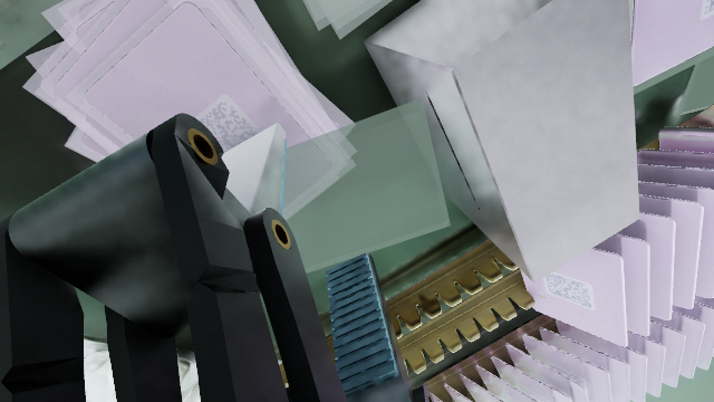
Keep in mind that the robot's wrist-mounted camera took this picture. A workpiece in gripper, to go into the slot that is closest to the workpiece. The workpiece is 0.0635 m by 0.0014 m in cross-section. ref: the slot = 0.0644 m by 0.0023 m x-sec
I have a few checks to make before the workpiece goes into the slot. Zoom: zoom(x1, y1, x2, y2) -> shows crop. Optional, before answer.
zoom(240, 40, 560, 360)
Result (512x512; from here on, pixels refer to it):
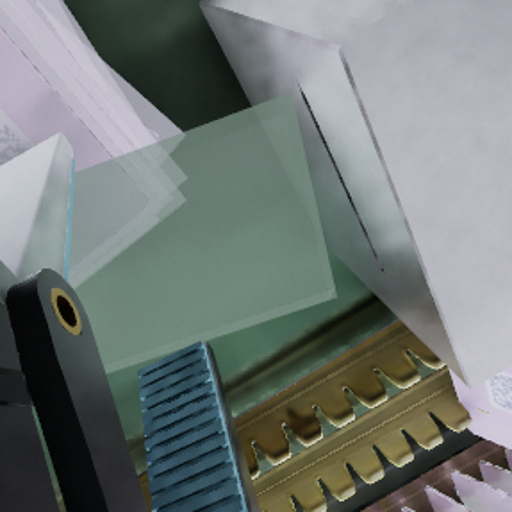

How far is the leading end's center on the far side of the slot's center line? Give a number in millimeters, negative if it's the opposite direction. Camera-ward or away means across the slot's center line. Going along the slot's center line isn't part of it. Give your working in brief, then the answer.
Leading end at [317, 207], slot at [346, 191]
Gap along the axis ≈ 7.3 mm
Pushed straight in, it lands at [341, 192]
Its miss has a component of 5.0 px to the far side
Scale that way ≈ 0.94 px/mm
Offset = 5.0 / 0.94 = 5.3 mm
Final answer: 5.3

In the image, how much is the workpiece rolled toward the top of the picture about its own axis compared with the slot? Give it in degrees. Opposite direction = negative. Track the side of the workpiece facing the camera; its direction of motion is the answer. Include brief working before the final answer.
Across its leading end, its midline runs from [291, 92] to [337, 297]
Matched to the slot, that would run from [291, 92] to [336, 296]
So it's rolled about 1° toward the top of the picture
Final answer: 1

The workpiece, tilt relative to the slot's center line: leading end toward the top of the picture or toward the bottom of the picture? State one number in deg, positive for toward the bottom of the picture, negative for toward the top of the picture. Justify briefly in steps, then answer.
Leading end at [317, 207]
50 mm back along its center line: [137, 270]
If it were straight, that would be at [158, 313]
The difference has a component of 47.3 px toward the top of the picture
At about 3.74 px/mm, that's 47.3 / 3.74 = 12.6 mm
Its rear end leans asin(12.6 / 50) = 15° that way, so its leading end points toward the bottom of the picture
Final answer: 15

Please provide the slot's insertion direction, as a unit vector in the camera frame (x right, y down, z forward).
[0.83, -0.55, -0.08]
